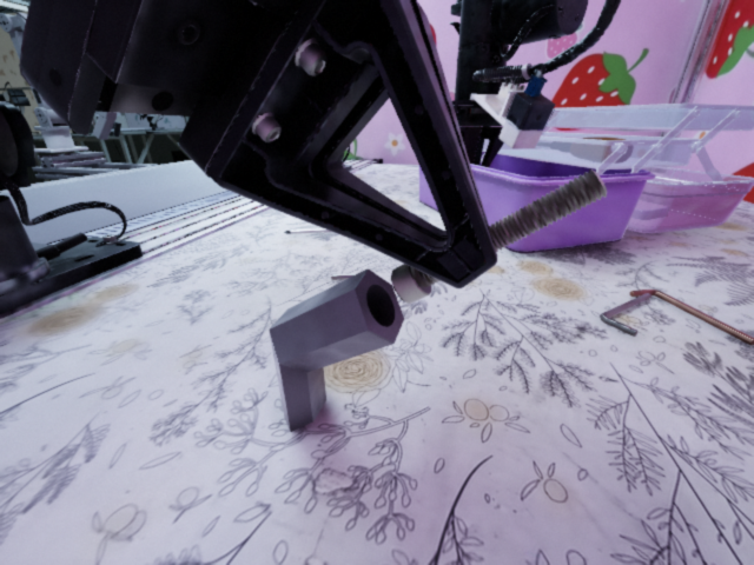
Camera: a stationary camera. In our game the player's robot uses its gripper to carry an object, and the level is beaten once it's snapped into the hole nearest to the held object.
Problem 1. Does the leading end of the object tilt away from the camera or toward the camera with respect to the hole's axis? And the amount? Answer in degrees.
4° toward
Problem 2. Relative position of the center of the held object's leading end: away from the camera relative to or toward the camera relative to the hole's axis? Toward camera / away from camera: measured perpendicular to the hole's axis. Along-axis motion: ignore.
Away
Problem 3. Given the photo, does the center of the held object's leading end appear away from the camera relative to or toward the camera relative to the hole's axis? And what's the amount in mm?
3.6 mm away
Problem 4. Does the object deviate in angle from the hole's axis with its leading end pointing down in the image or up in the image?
Down
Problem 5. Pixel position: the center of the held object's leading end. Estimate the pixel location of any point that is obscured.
(401, 287)
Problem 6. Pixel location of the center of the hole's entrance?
(381, 305)
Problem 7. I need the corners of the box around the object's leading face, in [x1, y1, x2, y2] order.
[389, 269, 412, 304]
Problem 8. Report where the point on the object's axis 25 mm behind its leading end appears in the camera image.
(467, 252)
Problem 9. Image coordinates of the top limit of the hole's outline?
(372, 284)
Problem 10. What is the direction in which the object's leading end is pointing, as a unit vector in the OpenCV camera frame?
[-0.77, 0.43, 0.47]
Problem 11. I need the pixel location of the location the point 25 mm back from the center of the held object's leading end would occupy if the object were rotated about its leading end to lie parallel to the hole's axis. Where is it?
(468, 257)
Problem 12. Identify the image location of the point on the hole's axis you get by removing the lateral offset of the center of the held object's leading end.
(400, 297)
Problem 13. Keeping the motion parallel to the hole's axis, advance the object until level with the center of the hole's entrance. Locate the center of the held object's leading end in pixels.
(383, 295)
